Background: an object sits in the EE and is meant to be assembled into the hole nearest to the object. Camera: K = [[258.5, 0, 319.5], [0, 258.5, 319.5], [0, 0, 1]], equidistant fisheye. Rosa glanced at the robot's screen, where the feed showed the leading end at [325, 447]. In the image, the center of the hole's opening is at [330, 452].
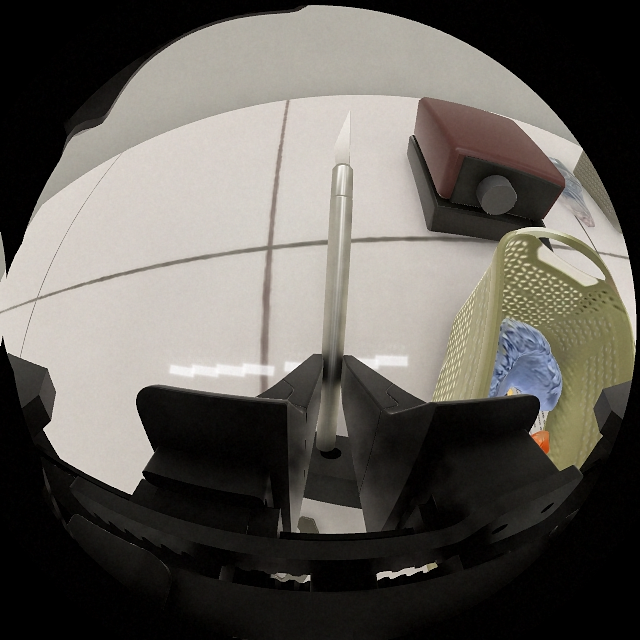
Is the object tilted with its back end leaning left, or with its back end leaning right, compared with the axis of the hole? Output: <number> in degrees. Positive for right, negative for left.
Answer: 0
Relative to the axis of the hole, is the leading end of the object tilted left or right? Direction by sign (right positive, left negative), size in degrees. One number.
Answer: 0
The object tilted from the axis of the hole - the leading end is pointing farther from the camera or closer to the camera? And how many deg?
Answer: 1 deg farther
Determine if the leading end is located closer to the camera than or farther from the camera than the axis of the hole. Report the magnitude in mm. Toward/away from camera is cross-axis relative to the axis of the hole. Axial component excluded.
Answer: 2.6 mm farther
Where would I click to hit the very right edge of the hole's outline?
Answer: [341, 453]
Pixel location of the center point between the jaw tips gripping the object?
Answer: [329, 365]
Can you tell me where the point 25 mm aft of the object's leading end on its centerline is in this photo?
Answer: [328, 404]
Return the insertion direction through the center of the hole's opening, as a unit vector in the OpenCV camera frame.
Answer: [-0.06, 0.99, 0.14]
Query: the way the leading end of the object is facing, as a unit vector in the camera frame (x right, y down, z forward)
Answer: [-0.05, 0.98, 0.16]
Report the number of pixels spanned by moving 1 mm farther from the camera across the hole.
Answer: 1.2
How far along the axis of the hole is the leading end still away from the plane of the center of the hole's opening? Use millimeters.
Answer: 1.4 mm
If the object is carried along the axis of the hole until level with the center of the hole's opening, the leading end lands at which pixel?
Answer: [325, 449]
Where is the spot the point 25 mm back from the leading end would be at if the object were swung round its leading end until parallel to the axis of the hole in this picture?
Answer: [329, 403]
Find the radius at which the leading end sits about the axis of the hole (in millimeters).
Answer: 3.9
